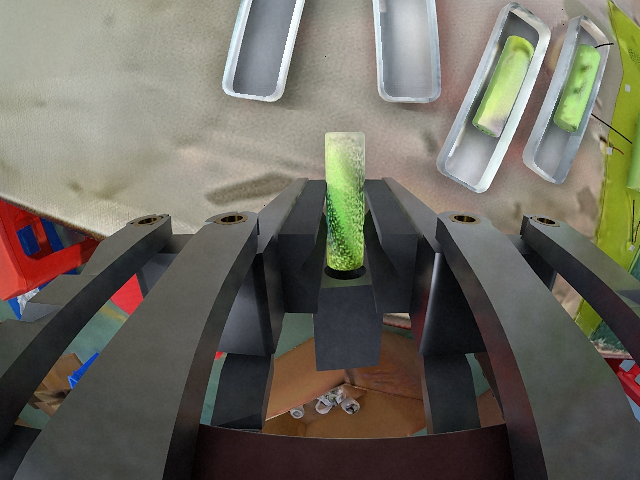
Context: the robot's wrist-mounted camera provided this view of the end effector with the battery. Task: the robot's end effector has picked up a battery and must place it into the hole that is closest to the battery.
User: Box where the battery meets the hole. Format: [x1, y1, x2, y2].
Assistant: [250, 120, 440, 310]
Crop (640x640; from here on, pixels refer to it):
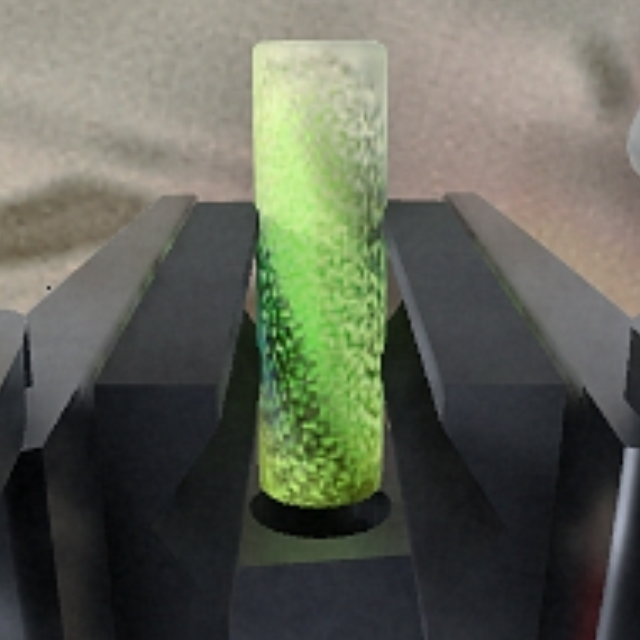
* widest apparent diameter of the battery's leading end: 122 px
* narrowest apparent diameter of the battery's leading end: 47 px
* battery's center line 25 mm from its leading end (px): (321, 281)
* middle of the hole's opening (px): (320, 505)
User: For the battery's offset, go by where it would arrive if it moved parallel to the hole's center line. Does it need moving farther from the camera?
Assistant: No.
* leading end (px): (320, 485)
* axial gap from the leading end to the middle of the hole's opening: 0.1 cm
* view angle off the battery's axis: 68°
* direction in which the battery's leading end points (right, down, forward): [0.02, 0.95, 0.31]
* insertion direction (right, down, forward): [0.04, 0.94, 0.35]
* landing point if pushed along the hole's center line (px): (320, 495)
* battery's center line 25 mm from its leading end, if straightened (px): (317, 283)
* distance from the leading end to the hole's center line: 0.3 cm
